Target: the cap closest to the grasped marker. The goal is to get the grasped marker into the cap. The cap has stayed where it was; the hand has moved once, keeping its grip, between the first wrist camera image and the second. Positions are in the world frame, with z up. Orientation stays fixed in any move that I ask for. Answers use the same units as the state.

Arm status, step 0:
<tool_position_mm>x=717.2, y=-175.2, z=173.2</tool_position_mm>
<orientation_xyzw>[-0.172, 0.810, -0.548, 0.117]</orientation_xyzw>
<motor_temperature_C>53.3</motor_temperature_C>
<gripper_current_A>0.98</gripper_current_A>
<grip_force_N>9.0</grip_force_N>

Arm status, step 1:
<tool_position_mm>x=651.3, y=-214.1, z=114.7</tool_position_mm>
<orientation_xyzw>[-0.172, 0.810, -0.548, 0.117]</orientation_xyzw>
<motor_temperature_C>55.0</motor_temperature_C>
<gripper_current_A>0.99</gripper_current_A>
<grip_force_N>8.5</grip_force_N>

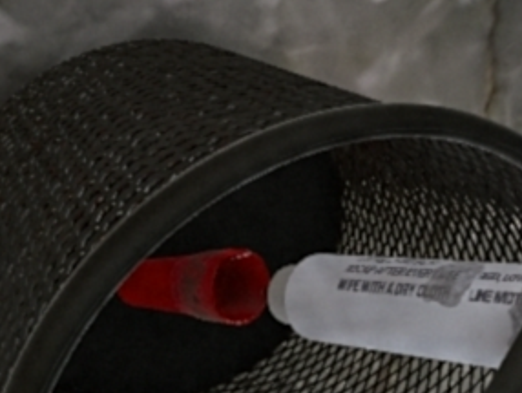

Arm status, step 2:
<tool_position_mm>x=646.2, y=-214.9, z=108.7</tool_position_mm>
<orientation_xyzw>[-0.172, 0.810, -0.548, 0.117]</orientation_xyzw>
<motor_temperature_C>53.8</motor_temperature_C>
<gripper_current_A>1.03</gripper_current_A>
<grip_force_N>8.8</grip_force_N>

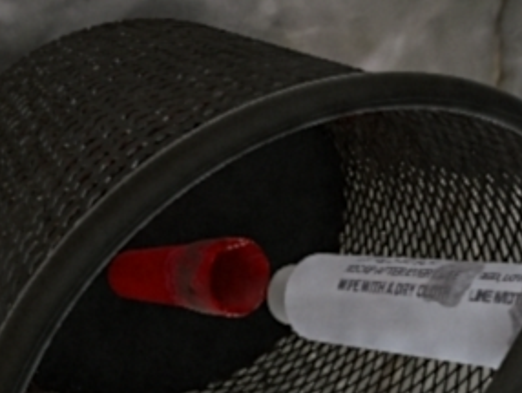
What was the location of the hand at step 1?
x=651.3, y=-214.1, z=114.7
